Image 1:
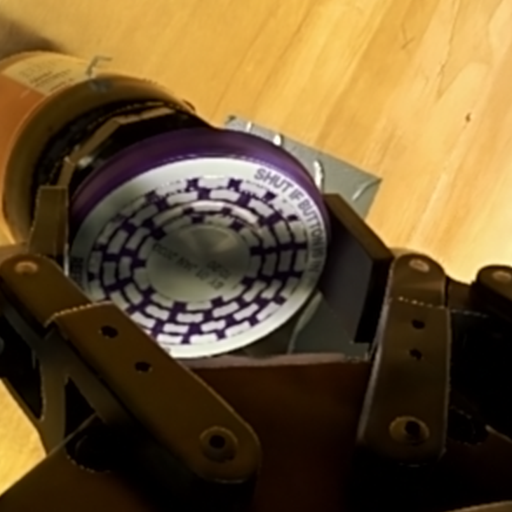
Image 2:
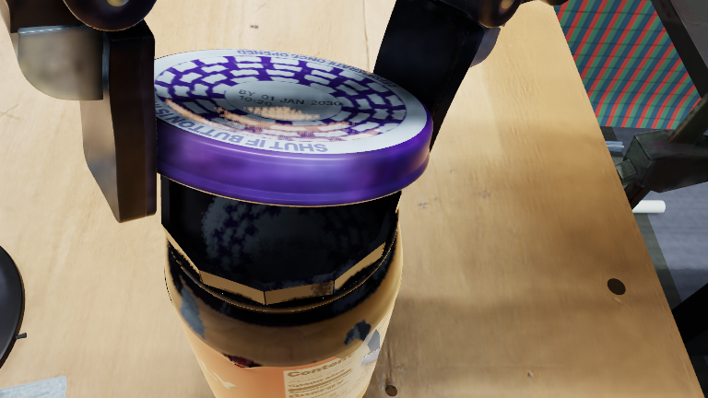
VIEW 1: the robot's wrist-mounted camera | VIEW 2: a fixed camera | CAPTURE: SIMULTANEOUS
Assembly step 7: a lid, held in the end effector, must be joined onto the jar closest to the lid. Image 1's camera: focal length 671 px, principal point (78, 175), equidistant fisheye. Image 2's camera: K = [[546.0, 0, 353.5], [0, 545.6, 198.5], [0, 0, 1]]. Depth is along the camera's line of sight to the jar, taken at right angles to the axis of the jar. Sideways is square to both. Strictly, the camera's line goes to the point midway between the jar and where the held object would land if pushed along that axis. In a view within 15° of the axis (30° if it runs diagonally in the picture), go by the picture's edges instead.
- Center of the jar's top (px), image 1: (160, 222)
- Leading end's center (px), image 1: (194, 245)
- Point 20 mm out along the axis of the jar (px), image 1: (196, 247)
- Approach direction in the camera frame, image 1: [-0.33, -0.25, 0.91]
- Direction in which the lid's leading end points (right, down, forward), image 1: [-0.01, -0.55, 0.83]
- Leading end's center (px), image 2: (281, 130)
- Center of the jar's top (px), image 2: (282, 181)
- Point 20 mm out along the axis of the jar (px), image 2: (279, 127)
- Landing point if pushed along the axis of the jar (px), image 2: (283, 182)
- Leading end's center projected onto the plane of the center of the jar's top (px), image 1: (160, 221)
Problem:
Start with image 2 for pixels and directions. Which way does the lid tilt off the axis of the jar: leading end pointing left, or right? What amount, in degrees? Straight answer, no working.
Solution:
8° left
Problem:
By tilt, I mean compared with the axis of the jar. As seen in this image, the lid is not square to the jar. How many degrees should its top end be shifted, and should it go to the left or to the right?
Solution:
8 degrees, to the left
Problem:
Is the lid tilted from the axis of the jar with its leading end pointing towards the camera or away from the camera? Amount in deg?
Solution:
25° towards
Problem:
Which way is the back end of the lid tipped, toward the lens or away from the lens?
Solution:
Away from the lens
